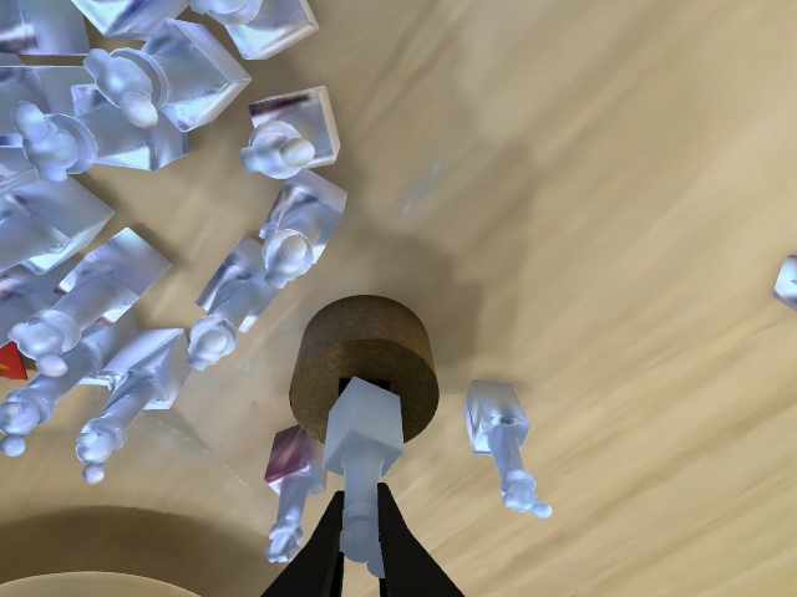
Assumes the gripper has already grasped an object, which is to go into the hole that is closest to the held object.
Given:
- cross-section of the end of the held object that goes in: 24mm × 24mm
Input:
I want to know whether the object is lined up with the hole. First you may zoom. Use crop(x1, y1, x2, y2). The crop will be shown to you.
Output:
crop(250, 320, 490, 560)
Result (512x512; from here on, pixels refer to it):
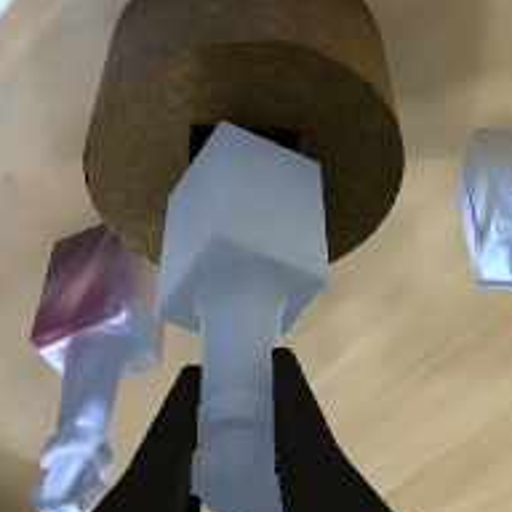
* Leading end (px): (244, 179)
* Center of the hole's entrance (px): (245, 172)
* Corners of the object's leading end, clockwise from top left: (221, 117), (321, 162), (265, 236), (167, 196)
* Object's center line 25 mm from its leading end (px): (241, 267)
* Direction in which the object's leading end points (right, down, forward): [-0.05, -0.46, 0.89]
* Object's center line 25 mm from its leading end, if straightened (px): (242, 268)
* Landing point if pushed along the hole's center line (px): (244, 177)
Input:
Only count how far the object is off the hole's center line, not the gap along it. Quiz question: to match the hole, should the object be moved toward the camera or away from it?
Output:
Toward it
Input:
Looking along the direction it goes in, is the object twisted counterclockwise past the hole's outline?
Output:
No.
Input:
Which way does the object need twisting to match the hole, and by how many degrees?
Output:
Counterclockwise, 24.5°
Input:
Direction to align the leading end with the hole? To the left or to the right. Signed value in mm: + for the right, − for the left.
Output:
0.2
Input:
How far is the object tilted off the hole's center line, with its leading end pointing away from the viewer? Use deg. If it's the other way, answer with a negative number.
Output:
0.8
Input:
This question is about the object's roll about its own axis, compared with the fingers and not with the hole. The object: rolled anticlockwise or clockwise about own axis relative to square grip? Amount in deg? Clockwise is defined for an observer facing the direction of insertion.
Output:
Clockwise, 29.8 degrees
